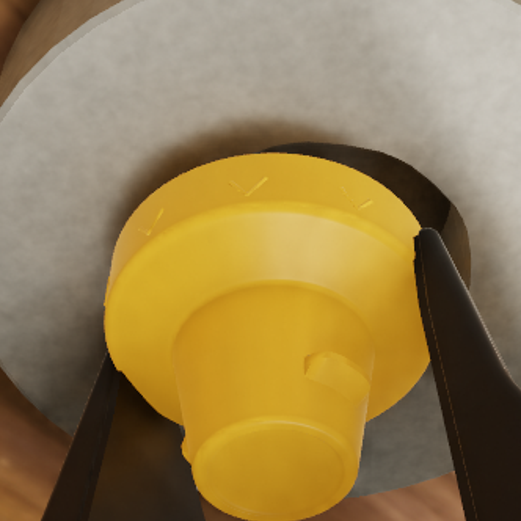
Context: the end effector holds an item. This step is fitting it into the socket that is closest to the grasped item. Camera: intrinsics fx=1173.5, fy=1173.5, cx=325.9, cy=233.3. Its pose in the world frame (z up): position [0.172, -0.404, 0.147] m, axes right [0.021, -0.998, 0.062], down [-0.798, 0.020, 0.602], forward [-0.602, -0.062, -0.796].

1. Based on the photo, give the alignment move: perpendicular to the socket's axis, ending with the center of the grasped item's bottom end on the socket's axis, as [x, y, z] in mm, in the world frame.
[-5.5, -5.4, 0.0]

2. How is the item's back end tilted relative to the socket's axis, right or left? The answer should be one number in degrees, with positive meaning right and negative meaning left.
-1

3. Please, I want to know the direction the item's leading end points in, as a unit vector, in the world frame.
[0.05, -0.02, -1.00]

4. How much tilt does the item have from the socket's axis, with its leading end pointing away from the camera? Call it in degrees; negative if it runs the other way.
-3

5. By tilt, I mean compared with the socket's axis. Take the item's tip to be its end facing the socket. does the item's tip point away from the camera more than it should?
no

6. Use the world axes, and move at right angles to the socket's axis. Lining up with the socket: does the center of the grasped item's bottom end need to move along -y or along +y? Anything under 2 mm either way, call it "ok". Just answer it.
-y

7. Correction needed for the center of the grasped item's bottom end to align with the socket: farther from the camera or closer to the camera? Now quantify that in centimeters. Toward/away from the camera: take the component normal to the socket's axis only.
0.6 cm farther

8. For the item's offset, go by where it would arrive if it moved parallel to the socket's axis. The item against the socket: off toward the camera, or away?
toward the camera

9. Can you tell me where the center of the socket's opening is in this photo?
[312, 278]

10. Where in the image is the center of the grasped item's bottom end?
[272, 281]

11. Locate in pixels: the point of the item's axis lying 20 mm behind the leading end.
[274, 400]

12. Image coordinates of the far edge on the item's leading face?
[281, 389]

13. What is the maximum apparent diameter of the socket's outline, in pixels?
322

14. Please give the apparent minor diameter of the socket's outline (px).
249

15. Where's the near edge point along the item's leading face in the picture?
[262, 152]

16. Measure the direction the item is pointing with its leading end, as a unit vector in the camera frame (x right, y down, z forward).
[-0.05, -0.64, 0.76]

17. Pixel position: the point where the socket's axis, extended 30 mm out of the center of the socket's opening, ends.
[325, 444]

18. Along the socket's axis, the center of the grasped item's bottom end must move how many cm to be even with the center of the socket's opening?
0.7 cm

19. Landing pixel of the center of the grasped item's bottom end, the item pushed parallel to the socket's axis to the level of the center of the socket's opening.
[271, 246]
